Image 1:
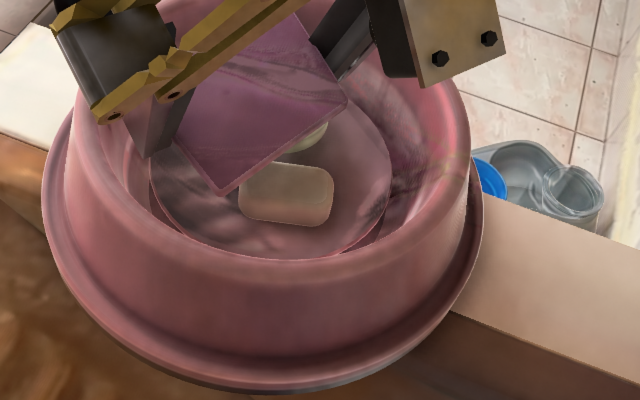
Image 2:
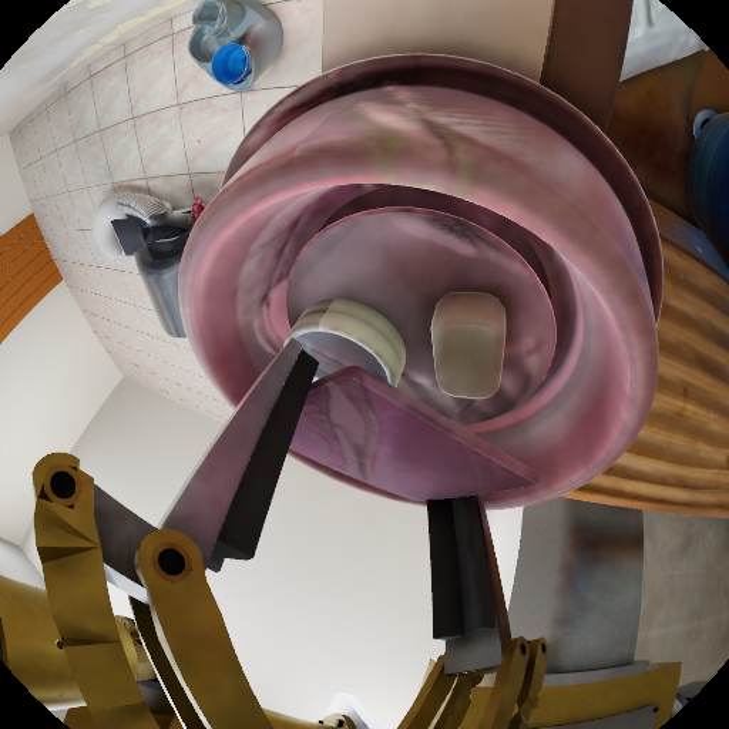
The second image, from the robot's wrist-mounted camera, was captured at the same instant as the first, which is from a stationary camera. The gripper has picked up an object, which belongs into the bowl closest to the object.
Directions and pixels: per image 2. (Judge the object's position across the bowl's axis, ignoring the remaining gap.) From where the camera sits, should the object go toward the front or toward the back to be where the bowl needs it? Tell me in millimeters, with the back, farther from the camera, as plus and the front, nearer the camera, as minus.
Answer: -13 mm
